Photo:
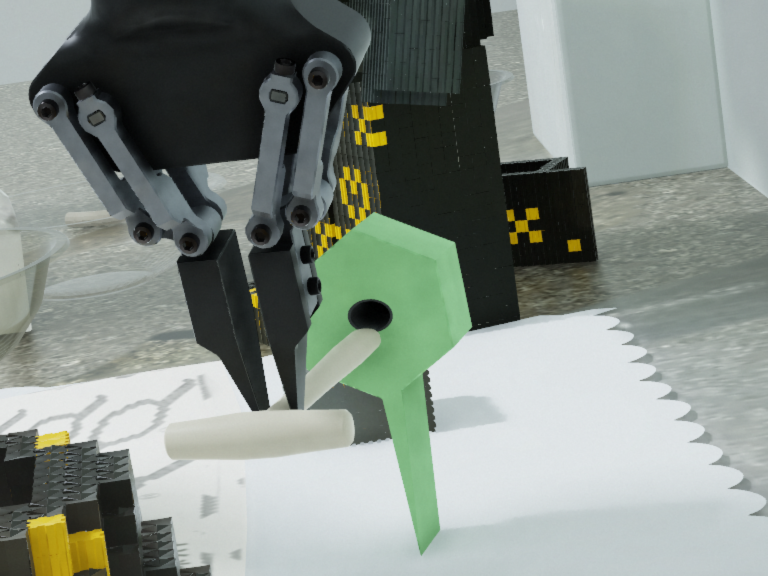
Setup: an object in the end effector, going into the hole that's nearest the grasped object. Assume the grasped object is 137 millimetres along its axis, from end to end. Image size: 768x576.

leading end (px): (368, 336)
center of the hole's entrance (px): (370, 315)
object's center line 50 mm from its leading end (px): (330, 371)
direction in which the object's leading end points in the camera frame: [0.23, -0.20, 0.95]
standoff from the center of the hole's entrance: 6.1 mm
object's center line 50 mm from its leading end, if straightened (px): (329, 373)
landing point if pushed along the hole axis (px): (372, 332)
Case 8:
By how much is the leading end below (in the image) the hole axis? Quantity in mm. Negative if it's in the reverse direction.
5.6
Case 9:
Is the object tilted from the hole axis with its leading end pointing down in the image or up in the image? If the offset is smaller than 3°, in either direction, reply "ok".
ok
